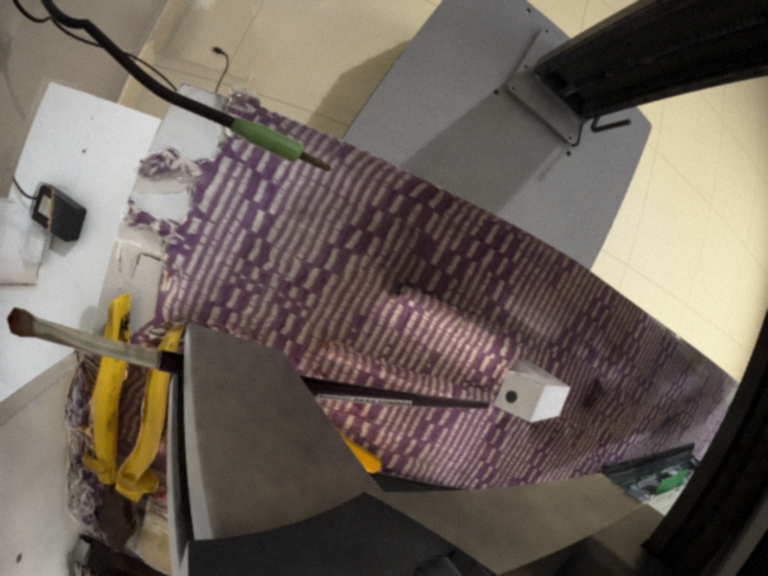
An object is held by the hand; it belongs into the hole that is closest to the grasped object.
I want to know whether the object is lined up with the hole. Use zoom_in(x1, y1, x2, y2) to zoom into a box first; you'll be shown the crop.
zoom_in(440, 350, 540, 450)
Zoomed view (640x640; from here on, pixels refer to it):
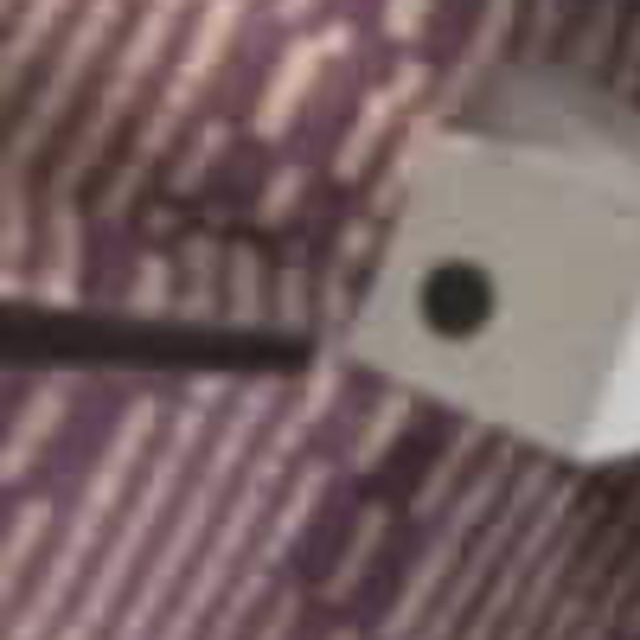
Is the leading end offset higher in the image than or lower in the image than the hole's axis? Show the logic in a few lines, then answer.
Leading end at [303, 354], hole at [456, 299]
Gap along the axis ≈ 11.8 mm
Pushed straight in, it lands at [367, 351]
Its miss has a component of 48.9 px toward the bottom of the picture
Scale that way ≈ 13.28 px/mm
Offset = 48.9 / 13.28 = 3.7 mm
Answer: Lower
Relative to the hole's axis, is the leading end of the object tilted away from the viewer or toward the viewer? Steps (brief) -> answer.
If it were straight, the object would be seen about 24° from end-on
It's seen about 30° from end-on
Its tail end leans 30 - 24 = 6° away from the viewer, so its leading end points toward the viewer
Answer: Toward
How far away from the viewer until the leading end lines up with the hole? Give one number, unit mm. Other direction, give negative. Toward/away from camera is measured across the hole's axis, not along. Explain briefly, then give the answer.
Leading end at [303, 354], hole at [456, 299]
Gap along the axis ≈ 11.8 mm
Pushed straight in, it lands at [367, 351]
Its miss has a component of 88.9 px away from the viewer
Scale that way ≈ 12.34 px/mm
Offset = 88.9 / 12.34 = 7.2 mm
Answer: -7.2
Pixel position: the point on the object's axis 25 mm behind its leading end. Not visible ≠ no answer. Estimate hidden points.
[104, 342]
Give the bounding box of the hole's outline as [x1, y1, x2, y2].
[421, 262, 490, 336]
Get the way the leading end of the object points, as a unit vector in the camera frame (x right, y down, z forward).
[0.71, 0.27, 0.65]
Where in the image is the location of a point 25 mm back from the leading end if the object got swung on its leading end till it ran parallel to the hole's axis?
[140, 360]
